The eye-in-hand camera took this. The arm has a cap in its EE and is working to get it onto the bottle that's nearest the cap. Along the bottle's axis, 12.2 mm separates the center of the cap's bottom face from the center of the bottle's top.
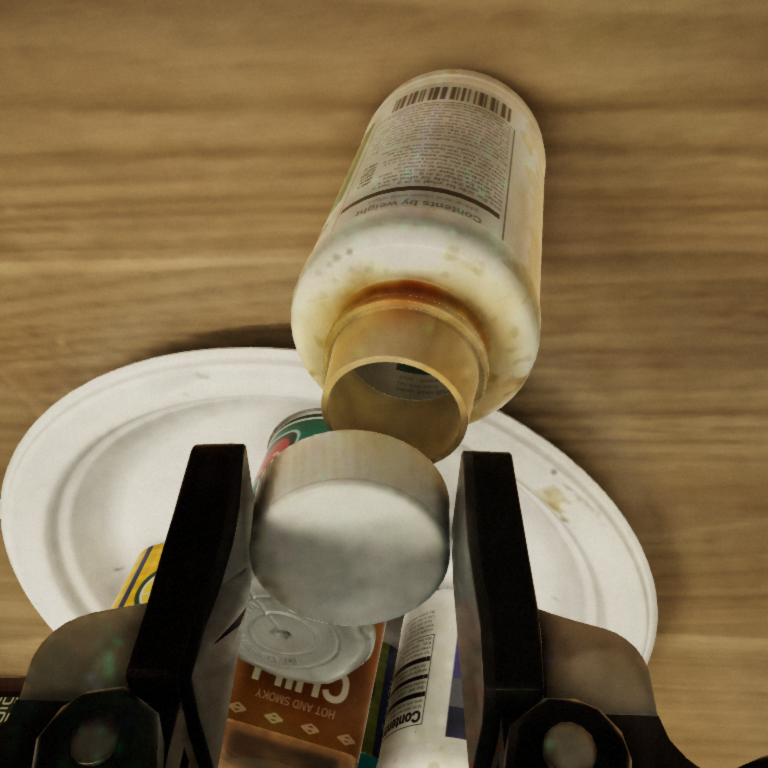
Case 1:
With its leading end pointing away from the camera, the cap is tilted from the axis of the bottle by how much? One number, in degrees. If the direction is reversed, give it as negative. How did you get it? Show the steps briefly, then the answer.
Leading end at (352, 504)
10 mm back along its center line: (350, 553)
If it were straight, that would be at (338, 558)
The difference has a component of 6.2 px toward the camera
At about 4.73 px/mm, that's 6.2 / 4.73 = 1.3 mm
Its back end leans asin(1.3 / 10) = 7° that way, so its leading end points away from the camera
Final answer: 7
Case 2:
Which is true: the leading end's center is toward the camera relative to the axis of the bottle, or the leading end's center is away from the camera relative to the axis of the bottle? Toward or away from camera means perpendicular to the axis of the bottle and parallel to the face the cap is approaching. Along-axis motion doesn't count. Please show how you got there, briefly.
Leading end at (352, 504), bottle at (393, 416)
Gap along the axis ≈ 12.2 mm
Pushed straight on, it lands at (367, 447)
Its miss has a component of 36.9 px away from the camera
Scale that way ≈ 4.82 px/mm
Offset = 36.9 / 4.82 = 7.7 mm
Final answer: Away
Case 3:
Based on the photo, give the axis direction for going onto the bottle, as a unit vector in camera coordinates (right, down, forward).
[0.17, -0.62, 0.77]
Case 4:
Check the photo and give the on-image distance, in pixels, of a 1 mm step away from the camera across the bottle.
5.0
